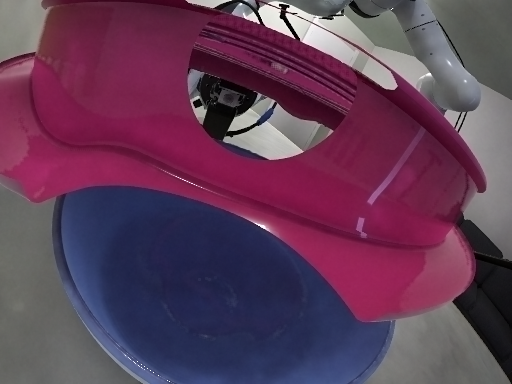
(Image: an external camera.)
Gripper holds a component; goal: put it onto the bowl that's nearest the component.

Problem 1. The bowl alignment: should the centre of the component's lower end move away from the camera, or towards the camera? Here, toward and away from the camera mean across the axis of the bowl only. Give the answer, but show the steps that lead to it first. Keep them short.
Leading end at (252, 116), bowl at (256, 210)
Gap along the axis ≈ 31.8 mm
Pushed straight on, it lands at (223, 180)
Its miss has a component of 13.0 px away from the camera
Scale that way ≈ 1.09 px/mm
Offset = 13.0 / 1.09 = 11.9 mm
Answer: Towards
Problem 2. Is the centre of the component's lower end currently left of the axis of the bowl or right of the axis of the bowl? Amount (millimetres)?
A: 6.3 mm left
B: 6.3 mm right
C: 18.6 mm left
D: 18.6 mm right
C
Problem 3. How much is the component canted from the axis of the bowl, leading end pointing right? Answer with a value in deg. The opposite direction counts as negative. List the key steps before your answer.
Leading end at (252, 116)
20 mm back along its center line: (272, 72)
If it were straight, that would be at (273, 73)
The difference has a component of 1.4 px left
At about 2.53 px/mm, that's 1.4 / 2.53 = 0.6 mm
Its rear end leans asin(0.6 / 20) = 2° that way, so its leading end points right
Answer: +2
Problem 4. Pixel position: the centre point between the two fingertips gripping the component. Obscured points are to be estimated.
(234, 82)
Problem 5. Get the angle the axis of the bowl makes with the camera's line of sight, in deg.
60°
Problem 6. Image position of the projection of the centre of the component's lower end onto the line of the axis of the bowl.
(293, 143)
